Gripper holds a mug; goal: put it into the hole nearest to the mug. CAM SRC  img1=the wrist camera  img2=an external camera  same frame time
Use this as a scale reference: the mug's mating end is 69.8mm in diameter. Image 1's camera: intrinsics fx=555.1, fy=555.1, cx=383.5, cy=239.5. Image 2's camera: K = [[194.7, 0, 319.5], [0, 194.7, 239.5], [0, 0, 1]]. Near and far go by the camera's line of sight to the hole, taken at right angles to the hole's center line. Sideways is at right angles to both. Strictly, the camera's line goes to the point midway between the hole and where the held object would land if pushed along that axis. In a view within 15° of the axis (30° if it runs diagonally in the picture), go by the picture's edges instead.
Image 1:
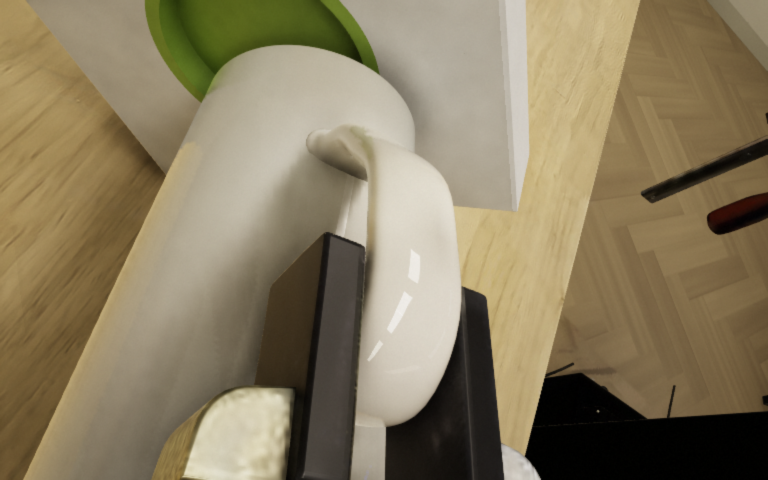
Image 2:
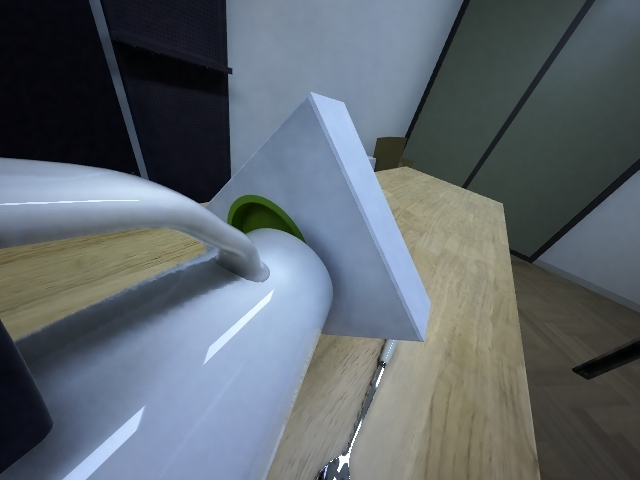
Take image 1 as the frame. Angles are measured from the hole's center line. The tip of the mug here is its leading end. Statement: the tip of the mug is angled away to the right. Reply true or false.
false
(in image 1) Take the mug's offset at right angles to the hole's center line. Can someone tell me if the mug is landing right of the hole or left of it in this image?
It's landing right of it.
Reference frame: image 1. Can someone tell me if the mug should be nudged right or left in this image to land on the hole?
It should be nudged left.
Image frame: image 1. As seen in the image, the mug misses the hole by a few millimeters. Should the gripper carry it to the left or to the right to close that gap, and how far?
To the left, 23.3 mm
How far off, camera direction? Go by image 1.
2.8 mm too far from the camera.
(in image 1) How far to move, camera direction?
2.8 mm toward the camera.
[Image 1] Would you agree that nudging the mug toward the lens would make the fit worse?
No
